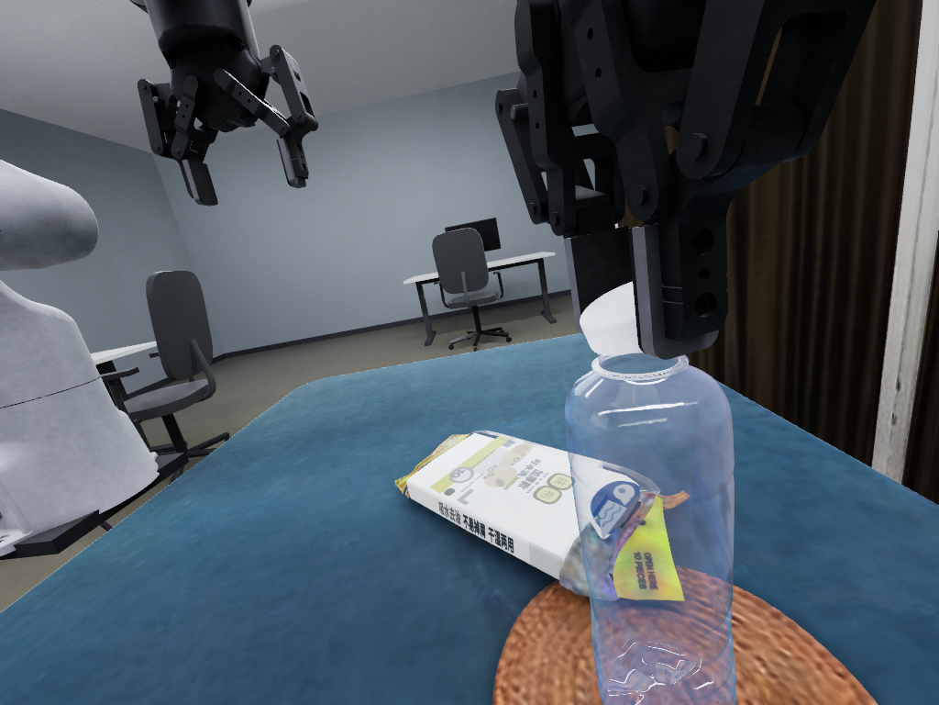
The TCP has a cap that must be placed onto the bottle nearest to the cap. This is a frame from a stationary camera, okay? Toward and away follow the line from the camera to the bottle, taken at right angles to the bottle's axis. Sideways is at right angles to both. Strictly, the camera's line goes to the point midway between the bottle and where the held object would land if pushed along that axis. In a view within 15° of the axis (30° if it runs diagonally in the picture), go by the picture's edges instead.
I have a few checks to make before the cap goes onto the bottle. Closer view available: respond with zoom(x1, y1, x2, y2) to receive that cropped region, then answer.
zoom(540, 270, 730, 460)
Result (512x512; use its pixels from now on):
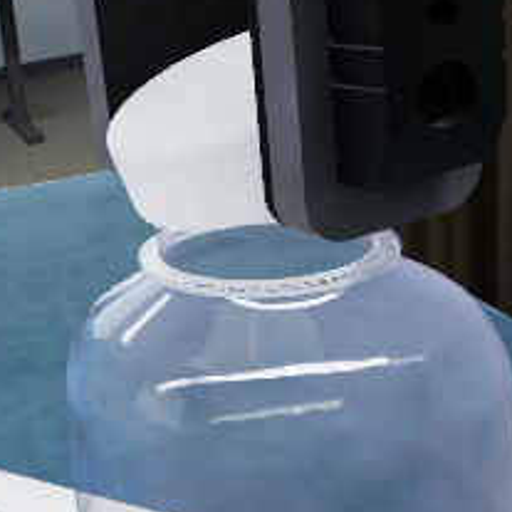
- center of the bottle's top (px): (262, 244)
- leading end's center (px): (257, 157)
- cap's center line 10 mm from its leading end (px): (226, 90)
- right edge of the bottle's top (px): (401, 236)
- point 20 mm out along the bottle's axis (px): (250, 90)
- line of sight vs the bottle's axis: 71 degrees
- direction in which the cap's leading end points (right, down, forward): [0.51, 0.81, 0.30]
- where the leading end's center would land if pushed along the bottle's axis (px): (264, 244)

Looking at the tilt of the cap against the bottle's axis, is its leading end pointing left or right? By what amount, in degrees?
right, 17 degrees

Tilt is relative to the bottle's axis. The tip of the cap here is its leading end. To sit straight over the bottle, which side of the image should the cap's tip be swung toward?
Left

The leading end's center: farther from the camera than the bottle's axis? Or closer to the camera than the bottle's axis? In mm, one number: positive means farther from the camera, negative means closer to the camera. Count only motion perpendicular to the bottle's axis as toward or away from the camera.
0

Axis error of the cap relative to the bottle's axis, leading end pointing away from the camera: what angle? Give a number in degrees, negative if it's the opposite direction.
+12

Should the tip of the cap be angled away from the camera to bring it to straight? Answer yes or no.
no
